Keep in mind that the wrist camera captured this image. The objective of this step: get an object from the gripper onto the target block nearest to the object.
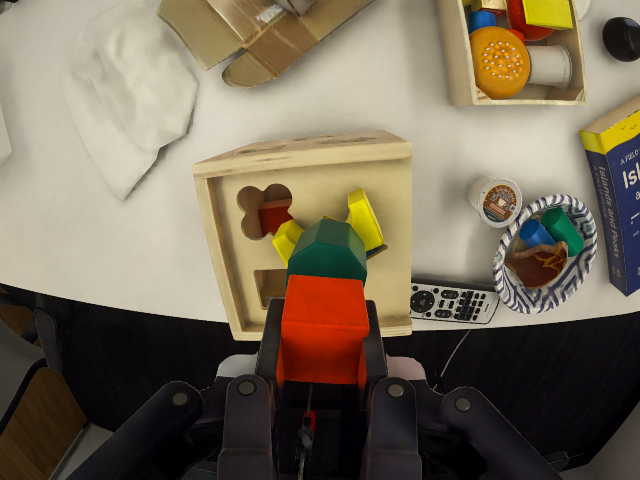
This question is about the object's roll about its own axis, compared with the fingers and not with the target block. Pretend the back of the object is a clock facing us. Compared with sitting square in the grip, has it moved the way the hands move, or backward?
It has moved the way the hands move, 4°.

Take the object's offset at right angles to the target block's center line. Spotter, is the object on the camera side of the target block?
Yes

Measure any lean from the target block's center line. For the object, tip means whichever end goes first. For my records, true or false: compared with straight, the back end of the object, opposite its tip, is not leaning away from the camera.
False

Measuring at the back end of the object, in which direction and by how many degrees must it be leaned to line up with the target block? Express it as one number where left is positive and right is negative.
+4°
